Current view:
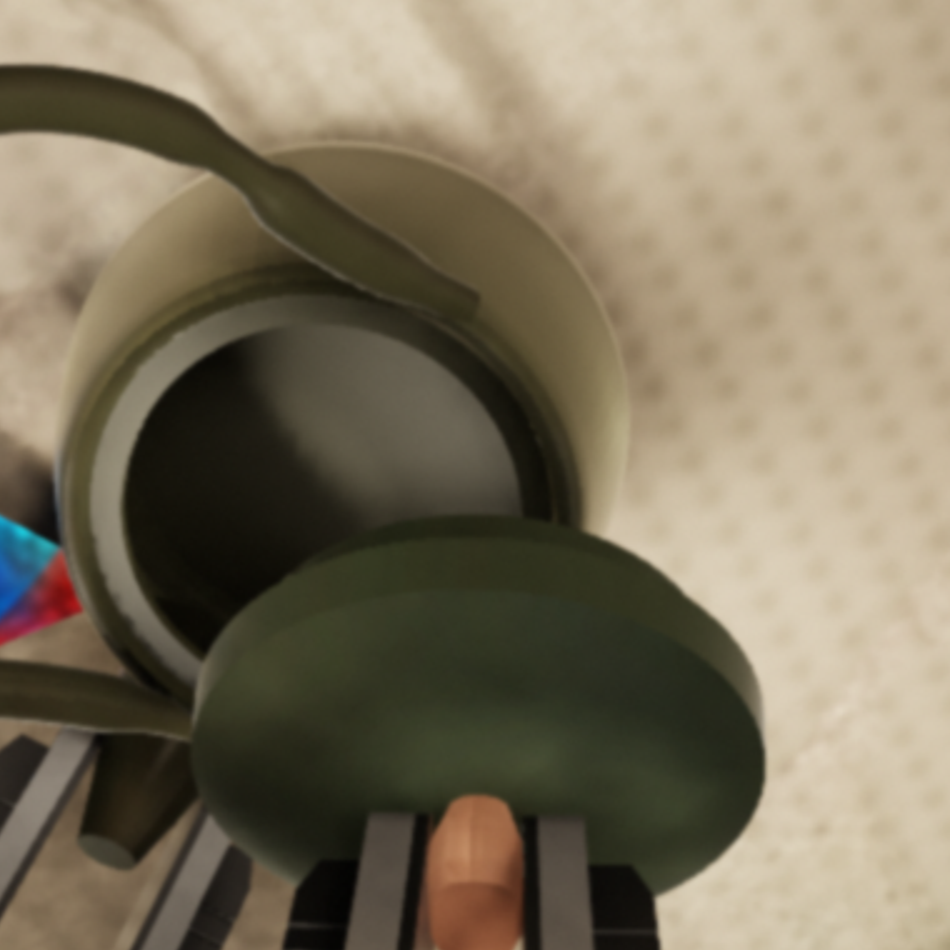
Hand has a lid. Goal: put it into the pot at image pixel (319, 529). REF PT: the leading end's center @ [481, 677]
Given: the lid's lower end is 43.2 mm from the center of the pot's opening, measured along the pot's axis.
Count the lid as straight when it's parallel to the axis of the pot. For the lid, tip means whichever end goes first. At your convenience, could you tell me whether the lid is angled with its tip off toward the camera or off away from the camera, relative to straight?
Toward

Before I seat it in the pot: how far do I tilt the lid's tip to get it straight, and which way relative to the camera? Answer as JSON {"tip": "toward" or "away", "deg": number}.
{"tip": "away", "deg": 26}

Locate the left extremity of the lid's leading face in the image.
[248, 654]

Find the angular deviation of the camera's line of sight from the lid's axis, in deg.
51 degrees

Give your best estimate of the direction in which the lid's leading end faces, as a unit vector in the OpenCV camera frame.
[0.03, -0.71, 0.71]

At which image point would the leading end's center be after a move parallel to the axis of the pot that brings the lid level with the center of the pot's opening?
[479, 553]

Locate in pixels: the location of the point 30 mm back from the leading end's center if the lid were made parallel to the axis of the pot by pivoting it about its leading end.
[482, 801]
